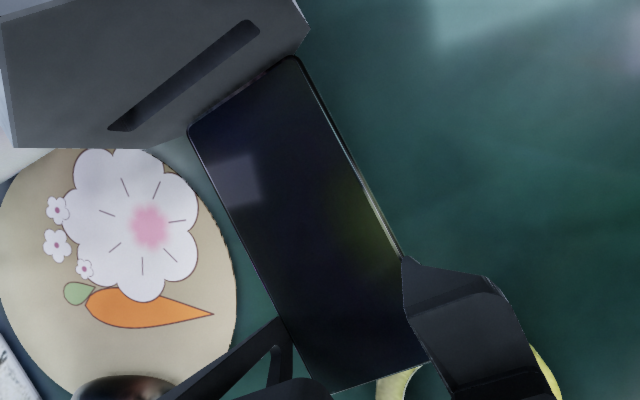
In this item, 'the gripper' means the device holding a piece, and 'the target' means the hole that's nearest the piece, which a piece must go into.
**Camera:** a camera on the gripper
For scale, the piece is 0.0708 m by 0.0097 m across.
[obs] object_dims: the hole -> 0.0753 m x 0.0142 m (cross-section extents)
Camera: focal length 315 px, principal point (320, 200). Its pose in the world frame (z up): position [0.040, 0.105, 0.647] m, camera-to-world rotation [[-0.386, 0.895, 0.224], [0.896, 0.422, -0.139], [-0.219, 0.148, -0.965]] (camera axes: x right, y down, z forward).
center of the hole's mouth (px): (181, 82)
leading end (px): (238, 92)
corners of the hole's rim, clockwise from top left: (103, 130), (246, 16), (262, 31), (131, 132)
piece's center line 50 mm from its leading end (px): (284, 180)
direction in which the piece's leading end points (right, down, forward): [-0.46, -0.89, 0.02]
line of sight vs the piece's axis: 66.0°
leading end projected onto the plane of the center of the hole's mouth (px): (236, 88)
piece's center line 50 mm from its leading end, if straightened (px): (287, 179)

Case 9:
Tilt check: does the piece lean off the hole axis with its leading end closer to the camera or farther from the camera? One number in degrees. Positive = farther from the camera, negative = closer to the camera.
2.2

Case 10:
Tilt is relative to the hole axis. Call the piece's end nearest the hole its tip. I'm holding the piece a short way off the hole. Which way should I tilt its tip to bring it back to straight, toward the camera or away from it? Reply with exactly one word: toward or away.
toward

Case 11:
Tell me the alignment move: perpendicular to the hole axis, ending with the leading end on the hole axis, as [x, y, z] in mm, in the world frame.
[6.2, -4.6, 34.1]

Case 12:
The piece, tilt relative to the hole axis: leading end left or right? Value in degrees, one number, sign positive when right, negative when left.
2.0

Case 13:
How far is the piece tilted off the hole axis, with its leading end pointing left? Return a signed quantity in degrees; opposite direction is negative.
-2.0

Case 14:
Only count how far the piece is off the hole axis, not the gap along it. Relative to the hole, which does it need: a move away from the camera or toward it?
toward

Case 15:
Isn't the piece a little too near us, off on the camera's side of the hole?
No

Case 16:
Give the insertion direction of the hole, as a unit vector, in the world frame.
[-0.60, -0.80, 0.00]
